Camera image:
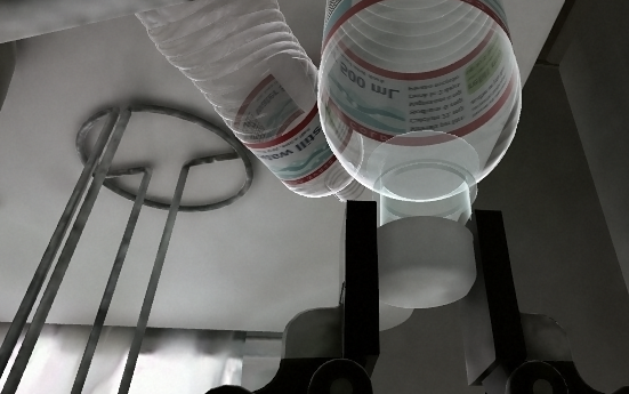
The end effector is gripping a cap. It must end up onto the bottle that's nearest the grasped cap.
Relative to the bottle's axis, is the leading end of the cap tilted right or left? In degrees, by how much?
left, 0.6°
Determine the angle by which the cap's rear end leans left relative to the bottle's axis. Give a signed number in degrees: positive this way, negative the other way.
-0.6
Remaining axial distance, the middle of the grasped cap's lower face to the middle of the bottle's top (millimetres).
15 mm
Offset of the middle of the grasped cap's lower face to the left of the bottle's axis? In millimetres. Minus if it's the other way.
2
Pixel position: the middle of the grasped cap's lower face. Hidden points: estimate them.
(419, 246)
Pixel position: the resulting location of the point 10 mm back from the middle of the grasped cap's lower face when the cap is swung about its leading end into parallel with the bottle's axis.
(421, 282)
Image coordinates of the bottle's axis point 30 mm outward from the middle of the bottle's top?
(431, 299)
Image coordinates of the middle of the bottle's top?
(424, 196)
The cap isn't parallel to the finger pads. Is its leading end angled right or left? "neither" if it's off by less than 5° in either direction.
neither
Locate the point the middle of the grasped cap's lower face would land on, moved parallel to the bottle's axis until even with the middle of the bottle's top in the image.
(416, 197)
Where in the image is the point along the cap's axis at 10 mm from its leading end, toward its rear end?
(421, 282)
